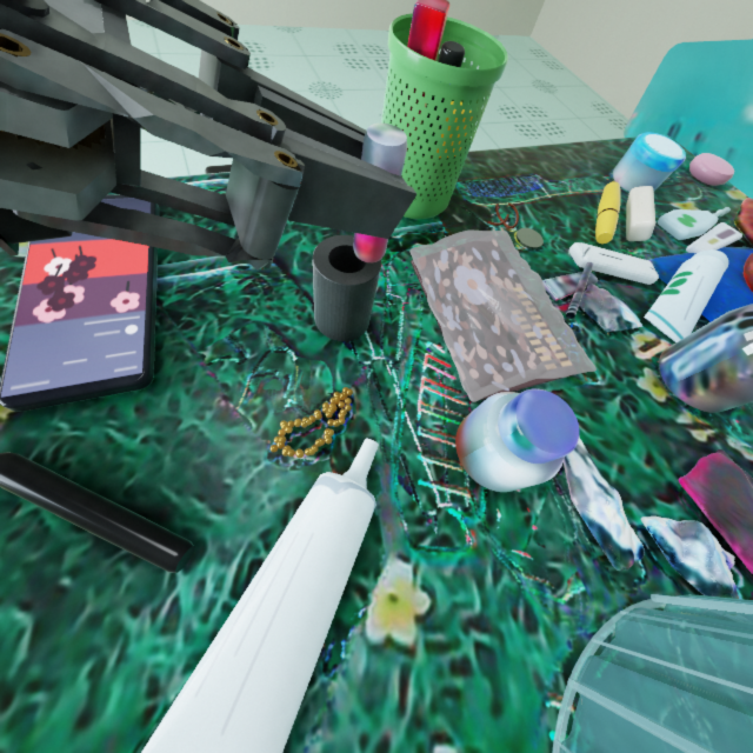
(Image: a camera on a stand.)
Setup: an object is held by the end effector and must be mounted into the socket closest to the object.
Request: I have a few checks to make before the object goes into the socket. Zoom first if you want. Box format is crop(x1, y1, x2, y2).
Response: crop(240, 130, 440, 330)
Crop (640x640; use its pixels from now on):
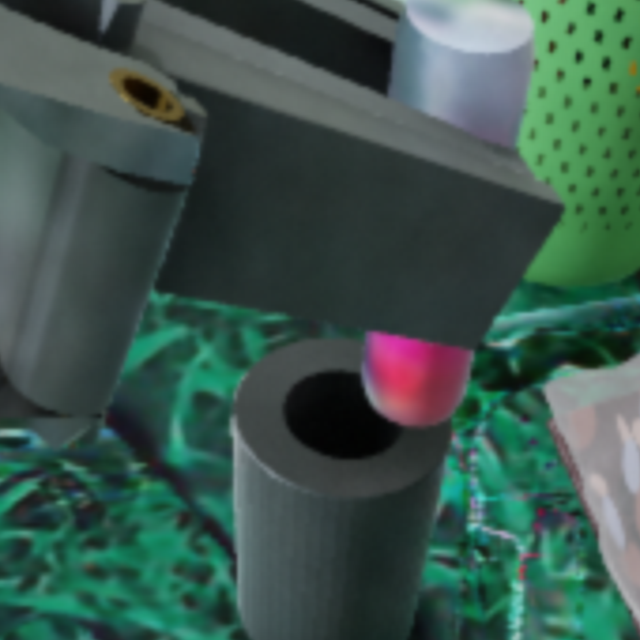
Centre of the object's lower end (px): (412, 393)
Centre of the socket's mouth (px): (344, 413)
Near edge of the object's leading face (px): (409, 428)
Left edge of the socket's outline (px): (283, 404)
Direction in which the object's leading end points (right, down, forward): [-0.14, 0.46, 0.88]
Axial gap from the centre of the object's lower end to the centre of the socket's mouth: 8.3 mm
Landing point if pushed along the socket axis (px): (407, 429)
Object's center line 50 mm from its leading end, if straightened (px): (461, 93)
